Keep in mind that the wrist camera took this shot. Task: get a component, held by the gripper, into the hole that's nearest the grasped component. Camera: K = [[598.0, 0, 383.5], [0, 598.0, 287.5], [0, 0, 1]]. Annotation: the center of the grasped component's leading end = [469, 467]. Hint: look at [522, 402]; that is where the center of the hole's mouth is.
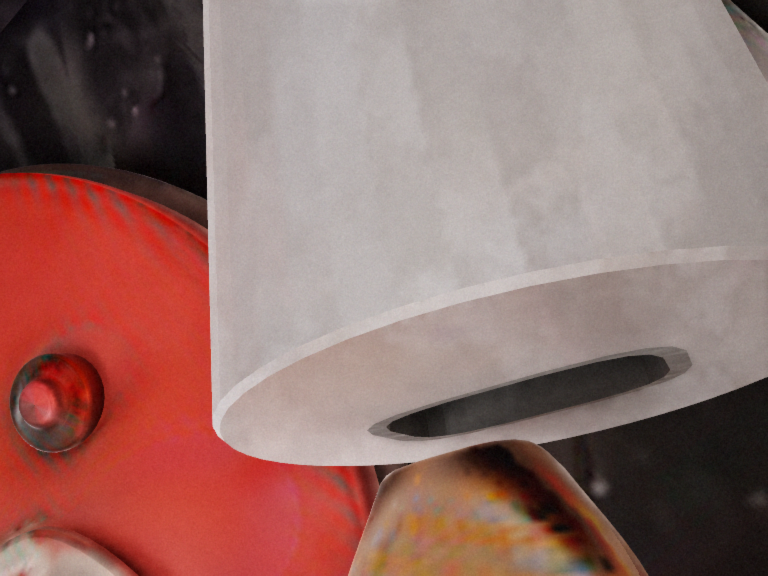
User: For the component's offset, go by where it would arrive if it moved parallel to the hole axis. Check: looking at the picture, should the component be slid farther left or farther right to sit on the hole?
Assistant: Farther right

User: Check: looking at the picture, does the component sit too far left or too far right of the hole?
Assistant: Too far left

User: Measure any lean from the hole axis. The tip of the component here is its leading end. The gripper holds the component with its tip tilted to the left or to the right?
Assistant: The tip is tilted to the right.

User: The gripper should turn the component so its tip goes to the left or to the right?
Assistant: So the tip goes to the left.

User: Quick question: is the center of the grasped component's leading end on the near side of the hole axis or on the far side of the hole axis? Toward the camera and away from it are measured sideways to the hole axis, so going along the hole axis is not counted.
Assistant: near side

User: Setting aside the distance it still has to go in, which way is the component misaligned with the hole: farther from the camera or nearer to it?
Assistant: Nearer

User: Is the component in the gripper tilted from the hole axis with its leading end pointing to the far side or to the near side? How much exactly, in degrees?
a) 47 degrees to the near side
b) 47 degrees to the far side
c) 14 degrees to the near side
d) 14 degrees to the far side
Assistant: d

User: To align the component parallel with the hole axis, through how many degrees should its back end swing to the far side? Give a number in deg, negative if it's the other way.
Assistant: 14
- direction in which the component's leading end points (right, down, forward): [-0.05, -0.78, 0.62]
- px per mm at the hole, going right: 9.9
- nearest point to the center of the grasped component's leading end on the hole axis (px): [536, 457]
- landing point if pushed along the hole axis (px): [458, 410]
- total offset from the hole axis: 6.8 mm
